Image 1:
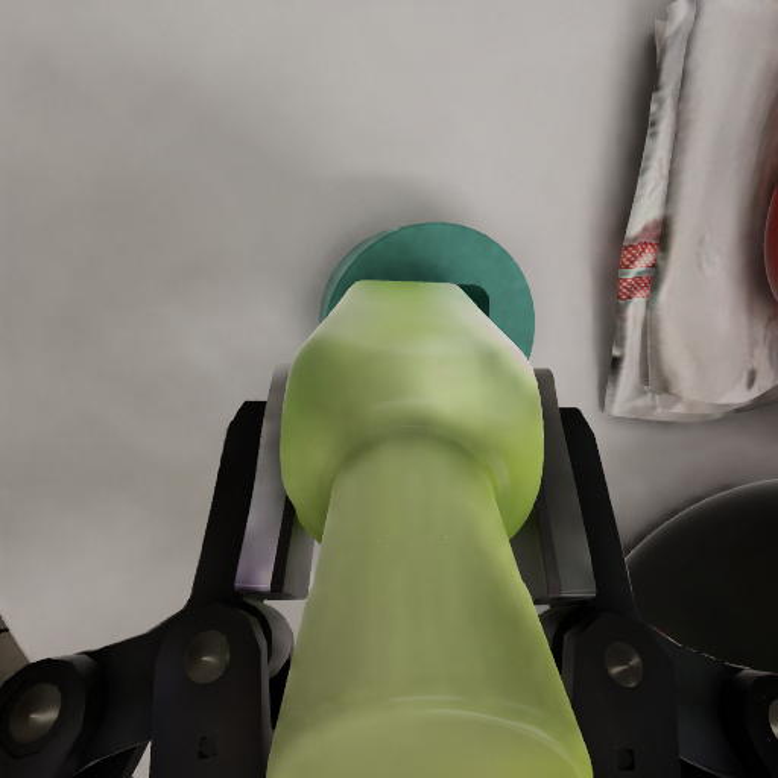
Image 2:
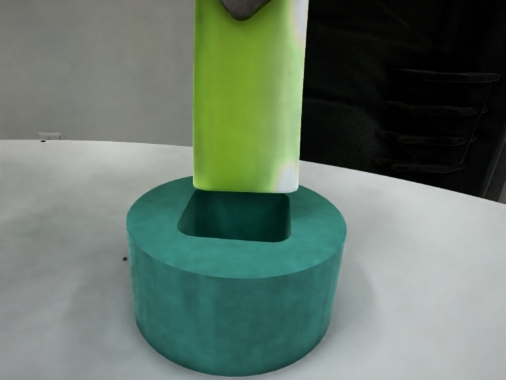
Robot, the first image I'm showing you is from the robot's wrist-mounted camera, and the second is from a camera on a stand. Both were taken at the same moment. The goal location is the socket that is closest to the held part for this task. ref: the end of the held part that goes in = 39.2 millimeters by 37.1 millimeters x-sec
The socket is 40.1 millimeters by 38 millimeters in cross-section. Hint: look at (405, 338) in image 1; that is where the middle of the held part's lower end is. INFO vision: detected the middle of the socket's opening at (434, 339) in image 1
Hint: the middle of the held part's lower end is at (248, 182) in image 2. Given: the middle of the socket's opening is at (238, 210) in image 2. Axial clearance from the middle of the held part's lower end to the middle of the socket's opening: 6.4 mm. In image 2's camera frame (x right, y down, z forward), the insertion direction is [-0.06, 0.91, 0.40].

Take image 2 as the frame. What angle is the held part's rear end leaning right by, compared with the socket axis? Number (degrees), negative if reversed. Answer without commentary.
-2
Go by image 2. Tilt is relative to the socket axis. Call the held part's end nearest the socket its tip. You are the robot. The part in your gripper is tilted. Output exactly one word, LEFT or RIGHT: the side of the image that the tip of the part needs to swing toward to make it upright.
LEFT
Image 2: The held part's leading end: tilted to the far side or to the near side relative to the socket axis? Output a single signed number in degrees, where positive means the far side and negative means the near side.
-12
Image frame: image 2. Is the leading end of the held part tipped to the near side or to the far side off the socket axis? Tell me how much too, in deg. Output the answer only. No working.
Near side, 12°
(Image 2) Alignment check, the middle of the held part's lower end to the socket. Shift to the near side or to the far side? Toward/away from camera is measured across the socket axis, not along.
Near side
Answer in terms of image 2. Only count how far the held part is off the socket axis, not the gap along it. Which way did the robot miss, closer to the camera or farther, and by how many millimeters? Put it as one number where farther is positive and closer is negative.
+11.9 mm
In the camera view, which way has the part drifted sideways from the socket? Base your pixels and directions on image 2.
To the right
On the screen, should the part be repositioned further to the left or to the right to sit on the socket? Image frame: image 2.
It should be repositioned further to the left.
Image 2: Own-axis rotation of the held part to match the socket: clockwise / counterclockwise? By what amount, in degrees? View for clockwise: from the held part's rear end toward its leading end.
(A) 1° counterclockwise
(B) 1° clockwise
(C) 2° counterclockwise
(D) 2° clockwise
C
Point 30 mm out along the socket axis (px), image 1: (465, 362)
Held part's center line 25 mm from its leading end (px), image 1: (406, 361)
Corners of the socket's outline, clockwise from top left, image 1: (377, 286), (491, 283), (484, 387), (378, 395)
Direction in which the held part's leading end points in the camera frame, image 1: [0.02, -0.37, 0.93]
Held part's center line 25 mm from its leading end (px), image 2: (250, 115)
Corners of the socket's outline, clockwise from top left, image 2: (197, 185), (289, 192), (293, 244), (171, 234)
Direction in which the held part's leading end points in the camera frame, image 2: [-0.02, 0.98, 0.20]
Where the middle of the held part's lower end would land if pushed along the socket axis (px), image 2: (247, 197)
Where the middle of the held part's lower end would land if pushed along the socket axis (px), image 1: (400, 334)
